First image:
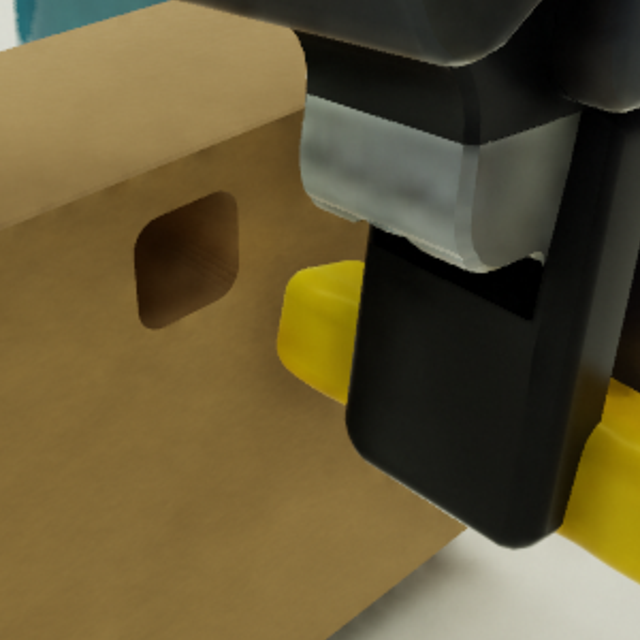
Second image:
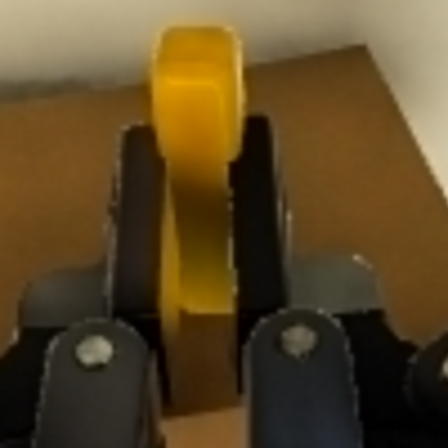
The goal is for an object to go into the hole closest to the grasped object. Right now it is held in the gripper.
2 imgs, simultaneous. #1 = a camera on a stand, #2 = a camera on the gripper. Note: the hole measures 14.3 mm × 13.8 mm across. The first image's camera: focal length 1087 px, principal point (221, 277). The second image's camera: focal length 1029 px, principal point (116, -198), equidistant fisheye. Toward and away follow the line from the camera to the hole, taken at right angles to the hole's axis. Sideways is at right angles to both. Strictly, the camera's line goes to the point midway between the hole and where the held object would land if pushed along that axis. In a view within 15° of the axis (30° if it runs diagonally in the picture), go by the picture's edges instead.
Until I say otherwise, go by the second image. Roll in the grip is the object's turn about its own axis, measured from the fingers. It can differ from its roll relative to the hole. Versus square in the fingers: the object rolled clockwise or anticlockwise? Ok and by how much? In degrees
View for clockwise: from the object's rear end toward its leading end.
5 deg clockwise
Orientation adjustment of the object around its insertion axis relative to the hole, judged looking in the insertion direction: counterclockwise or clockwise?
counterclockwise
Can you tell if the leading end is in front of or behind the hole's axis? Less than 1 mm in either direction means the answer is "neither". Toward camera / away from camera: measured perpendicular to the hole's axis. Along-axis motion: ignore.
Behind
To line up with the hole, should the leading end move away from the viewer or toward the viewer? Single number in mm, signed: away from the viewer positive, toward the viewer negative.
-4
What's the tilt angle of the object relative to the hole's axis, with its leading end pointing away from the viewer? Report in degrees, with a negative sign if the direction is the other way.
3
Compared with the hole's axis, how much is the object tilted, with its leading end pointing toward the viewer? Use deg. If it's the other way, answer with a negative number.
-3
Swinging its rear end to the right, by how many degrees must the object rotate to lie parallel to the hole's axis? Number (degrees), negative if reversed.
-1
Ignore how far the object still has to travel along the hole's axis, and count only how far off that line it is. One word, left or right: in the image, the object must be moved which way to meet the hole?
right
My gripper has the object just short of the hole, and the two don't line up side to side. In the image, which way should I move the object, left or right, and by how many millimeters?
Right, 8 mm
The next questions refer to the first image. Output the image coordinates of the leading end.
(309, 306)
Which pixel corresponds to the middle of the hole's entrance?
(188, 260)
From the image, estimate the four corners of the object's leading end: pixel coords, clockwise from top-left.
(280, 266), (352, 253), (334, 343), (264, 361)
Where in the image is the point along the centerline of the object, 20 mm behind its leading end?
(455, 385)
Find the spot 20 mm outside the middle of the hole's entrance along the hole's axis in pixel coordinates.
(321, 340)
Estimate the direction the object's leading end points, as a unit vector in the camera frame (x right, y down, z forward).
[-0.64, -0.36, 0.68]
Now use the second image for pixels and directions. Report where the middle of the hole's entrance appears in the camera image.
(269, 342)
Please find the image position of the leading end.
(214, 293)
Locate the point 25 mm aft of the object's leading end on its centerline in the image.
(206, 191)
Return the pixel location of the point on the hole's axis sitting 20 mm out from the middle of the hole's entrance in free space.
(264, 265)
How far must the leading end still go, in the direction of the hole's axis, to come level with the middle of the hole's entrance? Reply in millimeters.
11 mm
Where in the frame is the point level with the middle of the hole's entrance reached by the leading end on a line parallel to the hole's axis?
(219, 331)
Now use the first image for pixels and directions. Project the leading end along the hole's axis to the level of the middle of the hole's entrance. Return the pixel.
(243, 269)
